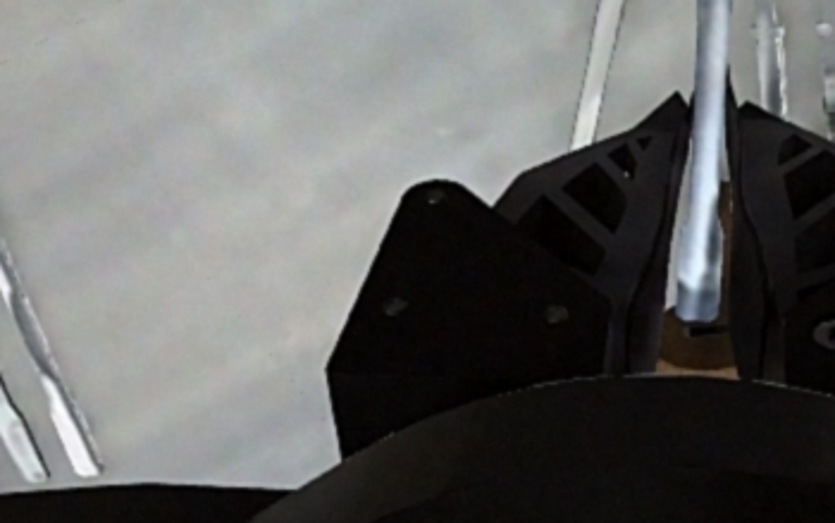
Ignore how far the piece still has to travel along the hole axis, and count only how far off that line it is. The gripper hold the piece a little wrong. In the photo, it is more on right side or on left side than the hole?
Left side
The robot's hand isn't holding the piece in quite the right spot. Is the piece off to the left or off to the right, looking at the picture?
It's off to the left.
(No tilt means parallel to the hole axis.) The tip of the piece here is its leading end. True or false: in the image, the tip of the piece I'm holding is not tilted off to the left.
False
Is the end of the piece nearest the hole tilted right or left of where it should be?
left
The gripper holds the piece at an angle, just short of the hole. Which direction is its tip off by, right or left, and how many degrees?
Left, 8.5 degrees
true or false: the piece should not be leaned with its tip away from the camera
true
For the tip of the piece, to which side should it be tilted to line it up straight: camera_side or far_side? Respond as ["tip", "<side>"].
["tip", "camera_side"]
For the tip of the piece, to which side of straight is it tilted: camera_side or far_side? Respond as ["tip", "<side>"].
["tip", "far_side"]
